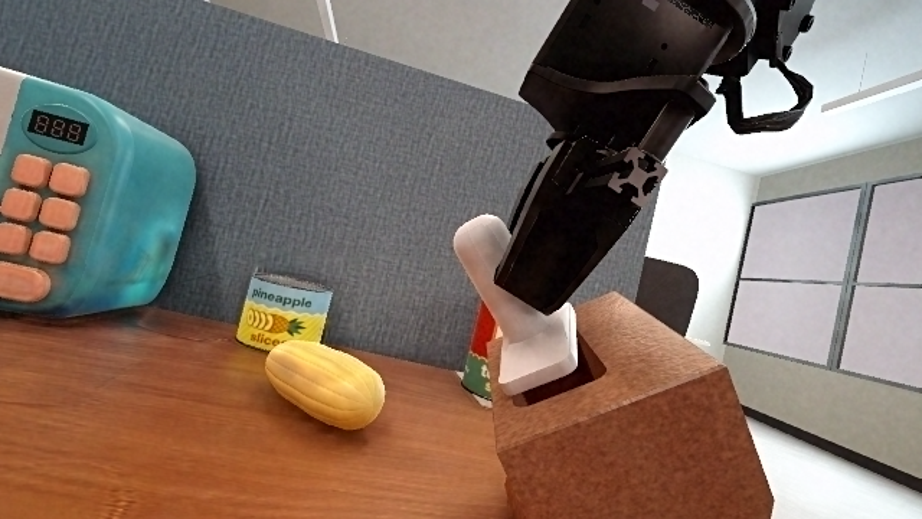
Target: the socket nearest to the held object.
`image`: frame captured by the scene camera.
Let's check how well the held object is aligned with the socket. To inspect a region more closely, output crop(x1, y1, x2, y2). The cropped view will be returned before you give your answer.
crop(430, 150, 750, 470)
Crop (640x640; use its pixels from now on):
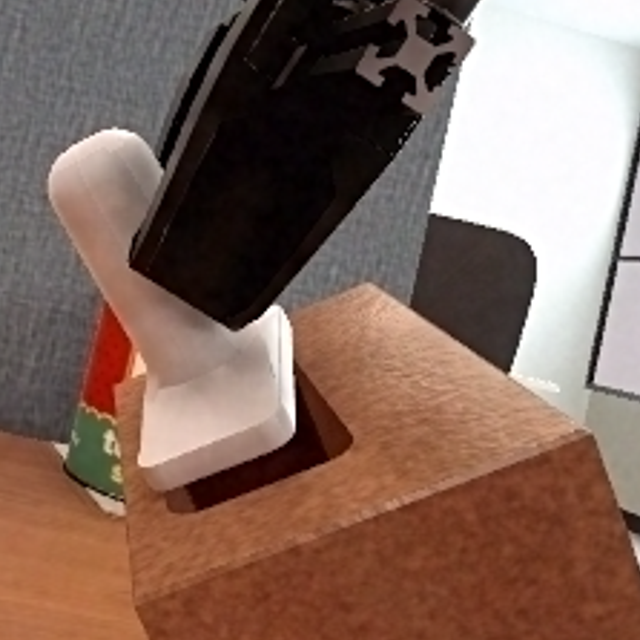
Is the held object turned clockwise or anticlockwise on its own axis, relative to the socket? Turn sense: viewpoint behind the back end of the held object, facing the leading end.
Clockwise
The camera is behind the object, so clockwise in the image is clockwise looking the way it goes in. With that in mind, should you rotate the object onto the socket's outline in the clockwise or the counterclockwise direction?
Rotate it in the counterclockwise direction.
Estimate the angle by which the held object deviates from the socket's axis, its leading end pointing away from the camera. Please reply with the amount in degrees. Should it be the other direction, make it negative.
-1
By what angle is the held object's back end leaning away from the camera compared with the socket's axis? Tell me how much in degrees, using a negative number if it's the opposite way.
1
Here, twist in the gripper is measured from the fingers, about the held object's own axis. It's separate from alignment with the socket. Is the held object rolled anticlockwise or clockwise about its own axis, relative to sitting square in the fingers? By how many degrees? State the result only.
Clockwise, 16°
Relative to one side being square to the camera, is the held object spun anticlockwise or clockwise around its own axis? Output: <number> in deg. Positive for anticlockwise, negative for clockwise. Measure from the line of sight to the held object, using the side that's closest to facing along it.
-16
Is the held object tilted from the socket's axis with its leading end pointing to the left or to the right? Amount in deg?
Right, 7°
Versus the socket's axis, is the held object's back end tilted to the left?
Yes
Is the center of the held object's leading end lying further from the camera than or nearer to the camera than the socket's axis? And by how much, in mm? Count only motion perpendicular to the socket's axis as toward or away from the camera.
Further, 0.6 mm
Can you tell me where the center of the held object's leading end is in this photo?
(229,399)
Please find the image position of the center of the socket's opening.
(233,415)
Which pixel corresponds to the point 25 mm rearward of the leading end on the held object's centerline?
(161,282)
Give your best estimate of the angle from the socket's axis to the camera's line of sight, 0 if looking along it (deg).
65°
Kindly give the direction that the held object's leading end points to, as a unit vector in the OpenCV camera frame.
[0.50, 0.86, 0.11]
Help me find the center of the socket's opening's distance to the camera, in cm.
15.4 cm
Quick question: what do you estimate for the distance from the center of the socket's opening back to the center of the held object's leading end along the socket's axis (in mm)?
2.7 mm
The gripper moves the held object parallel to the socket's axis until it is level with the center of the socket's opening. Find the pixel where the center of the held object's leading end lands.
(234,412)
